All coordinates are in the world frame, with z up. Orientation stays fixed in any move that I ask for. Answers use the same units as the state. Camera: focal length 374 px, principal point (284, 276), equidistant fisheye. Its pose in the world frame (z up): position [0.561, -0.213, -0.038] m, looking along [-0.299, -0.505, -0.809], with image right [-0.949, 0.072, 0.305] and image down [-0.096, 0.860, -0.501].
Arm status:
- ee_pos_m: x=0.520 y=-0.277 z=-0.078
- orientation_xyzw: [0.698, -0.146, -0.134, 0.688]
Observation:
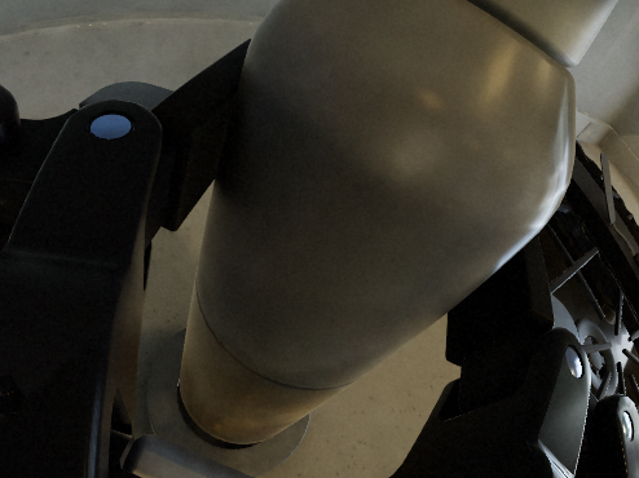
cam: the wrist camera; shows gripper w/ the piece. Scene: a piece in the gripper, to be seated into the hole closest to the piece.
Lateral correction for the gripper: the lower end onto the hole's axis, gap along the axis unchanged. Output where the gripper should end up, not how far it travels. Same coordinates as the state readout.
x=0.519 y=-0.278 z=-0.078
